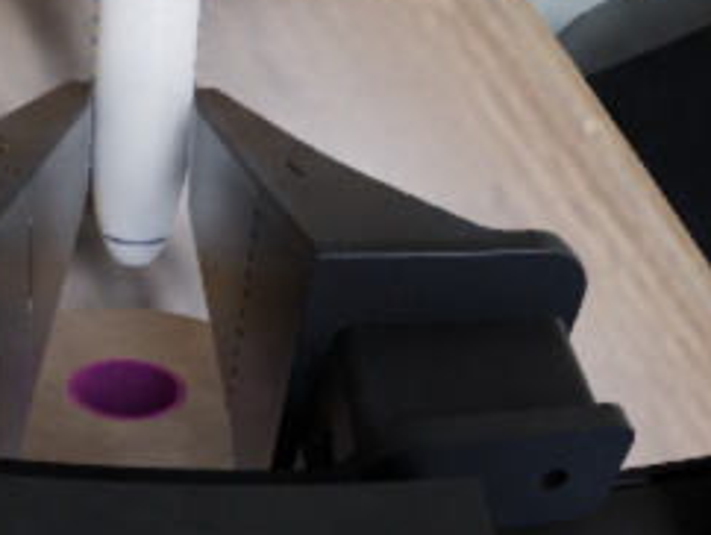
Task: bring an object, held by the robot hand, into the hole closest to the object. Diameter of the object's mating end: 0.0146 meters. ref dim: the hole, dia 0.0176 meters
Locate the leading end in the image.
(132, 266)

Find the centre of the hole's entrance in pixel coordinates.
(126, 388)

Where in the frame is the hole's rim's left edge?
(74, 384)

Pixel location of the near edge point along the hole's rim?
(125, 416)

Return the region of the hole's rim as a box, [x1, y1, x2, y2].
[75, 362, 178, 416]

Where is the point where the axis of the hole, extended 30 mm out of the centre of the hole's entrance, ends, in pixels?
(136, 235)

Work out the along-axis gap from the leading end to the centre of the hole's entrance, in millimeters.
25.8 mm

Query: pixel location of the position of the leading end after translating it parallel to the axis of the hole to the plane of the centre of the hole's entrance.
(124, 397)

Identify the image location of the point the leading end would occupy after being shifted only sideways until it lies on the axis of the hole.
(134, 258)

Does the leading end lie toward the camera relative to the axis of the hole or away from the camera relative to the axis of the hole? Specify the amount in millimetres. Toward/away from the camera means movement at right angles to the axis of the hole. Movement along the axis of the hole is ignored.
toward, 2.8 mm

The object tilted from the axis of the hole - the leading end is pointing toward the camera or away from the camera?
toward

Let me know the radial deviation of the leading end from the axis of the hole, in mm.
2.8 mm
